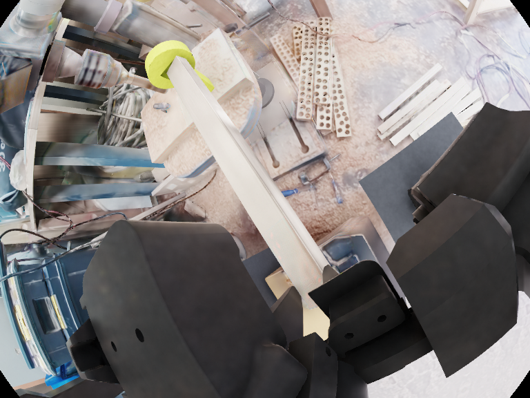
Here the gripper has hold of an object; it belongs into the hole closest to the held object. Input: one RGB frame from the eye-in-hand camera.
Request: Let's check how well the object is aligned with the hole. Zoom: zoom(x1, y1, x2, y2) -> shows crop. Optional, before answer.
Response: zoom(130, 40, 230, 140)
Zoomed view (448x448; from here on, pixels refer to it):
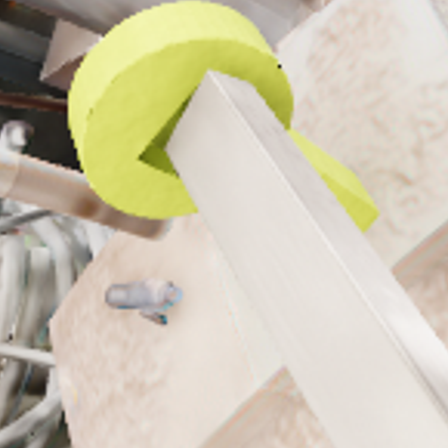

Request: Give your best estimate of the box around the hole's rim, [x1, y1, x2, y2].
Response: [135, 82, 243, 179]

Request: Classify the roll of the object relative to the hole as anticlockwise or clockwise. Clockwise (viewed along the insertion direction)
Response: anticlockwise

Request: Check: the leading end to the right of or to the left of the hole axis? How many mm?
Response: right, 7 mm

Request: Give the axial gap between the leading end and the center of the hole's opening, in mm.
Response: 5 mm

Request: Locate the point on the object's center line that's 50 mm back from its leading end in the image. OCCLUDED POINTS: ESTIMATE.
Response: x=260, y=198

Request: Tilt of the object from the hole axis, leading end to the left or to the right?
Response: left

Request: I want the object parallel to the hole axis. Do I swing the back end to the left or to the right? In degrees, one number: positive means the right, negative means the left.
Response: -3

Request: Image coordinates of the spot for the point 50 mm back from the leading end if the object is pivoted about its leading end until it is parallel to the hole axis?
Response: x=254, y=210

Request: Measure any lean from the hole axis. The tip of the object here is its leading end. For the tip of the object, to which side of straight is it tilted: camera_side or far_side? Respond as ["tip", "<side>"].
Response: ["tip", "far_side"]

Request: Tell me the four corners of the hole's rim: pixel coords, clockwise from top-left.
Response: x=200, y=82, x=243, y=106, x=179, y=179, x=135, y=159

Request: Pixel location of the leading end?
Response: x=206, y=115

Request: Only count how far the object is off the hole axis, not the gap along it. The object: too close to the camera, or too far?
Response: Too close

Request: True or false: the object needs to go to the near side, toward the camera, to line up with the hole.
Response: False

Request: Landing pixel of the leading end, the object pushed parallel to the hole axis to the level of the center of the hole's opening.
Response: x=202, y=107

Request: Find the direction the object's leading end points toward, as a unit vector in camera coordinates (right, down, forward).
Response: [-0.53, -0.81, 0.26]

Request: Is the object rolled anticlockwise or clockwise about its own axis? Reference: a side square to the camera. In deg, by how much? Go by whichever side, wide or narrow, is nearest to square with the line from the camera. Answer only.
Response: anticlockwise, 34 degrees

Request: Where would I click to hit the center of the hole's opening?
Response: x=189, y=132

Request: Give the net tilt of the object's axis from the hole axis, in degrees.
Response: 4 degrees
